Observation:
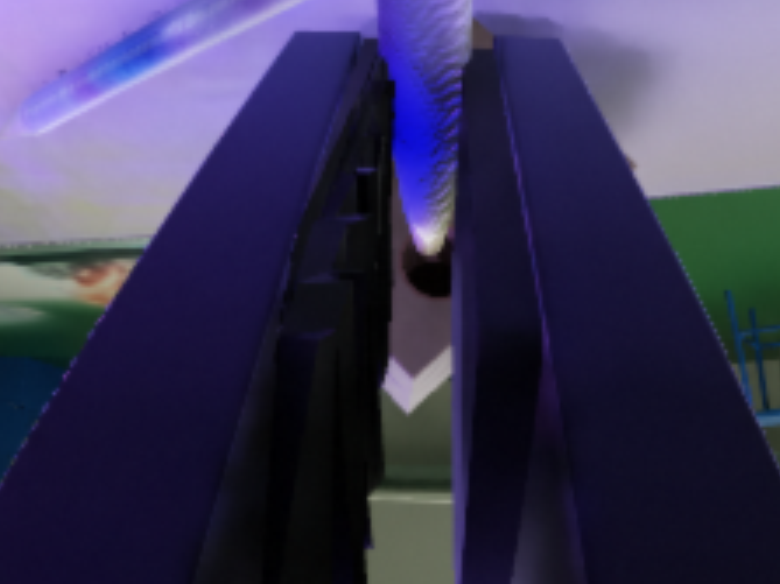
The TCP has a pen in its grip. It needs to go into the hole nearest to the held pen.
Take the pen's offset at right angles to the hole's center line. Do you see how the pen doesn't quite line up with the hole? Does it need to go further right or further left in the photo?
It needs to go further right.

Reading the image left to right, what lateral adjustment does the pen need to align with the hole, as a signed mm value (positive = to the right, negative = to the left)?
+1.6 mm

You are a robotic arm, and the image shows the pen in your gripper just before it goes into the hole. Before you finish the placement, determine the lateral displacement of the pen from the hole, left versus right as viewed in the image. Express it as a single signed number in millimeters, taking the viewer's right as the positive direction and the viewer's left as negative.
-1.6 mm

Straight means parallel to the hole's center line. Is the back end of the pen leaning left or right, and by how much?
Left, 5°

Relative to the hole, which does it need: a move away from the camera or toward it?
away

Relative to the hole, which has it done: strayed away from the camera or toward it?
toward

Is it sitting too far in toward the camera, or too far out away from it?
Too far in toward the camera

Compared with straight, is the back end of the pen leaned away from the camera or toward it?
Away from the camera
